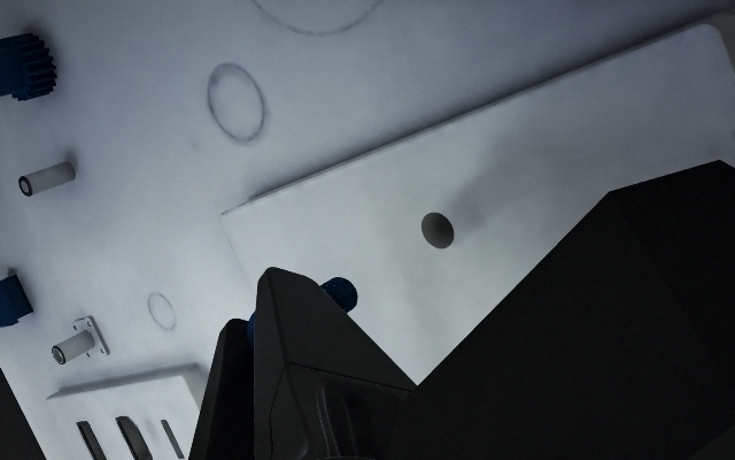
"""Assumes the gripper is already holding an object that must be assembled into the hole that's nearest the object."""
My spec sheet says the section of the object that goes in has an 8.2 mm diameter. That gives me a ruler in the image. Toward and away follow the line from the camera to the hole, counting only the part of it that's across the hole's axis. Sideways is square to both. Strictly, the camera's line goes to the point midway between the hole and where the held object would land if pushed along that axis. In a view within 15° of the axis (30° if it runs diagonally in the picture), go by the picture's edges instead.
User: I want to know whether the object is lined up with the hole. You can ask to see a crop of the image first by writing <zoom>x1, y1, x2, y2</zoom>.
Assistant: <zoom>270, 180, 450, 360</zoom>
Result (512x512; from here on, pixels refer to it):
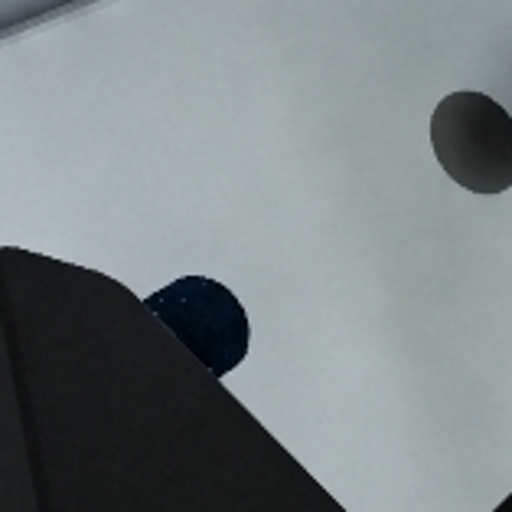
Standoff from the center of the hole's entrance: 27.7 mm

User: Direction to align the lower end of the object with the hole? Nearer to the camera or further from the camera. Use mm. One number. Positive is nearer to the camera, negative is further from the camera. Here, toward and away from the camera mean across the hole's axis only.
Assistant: 9.8
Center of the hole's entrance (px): (475, 143)

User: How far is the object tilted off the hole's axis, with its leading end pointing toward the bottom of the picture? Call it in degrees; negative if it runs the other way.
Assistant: 0
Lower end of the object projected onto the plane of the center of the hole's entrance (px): (403, 192)

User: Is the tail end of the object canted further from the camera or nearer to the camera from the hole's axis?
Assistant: Nearer

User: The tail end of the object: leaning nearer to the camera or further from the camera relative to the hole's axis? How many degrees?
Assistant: Nearer, 14°
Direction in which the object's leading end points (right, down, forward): [0.44, -0.23, 0.87]
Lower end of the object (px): (203, 324)
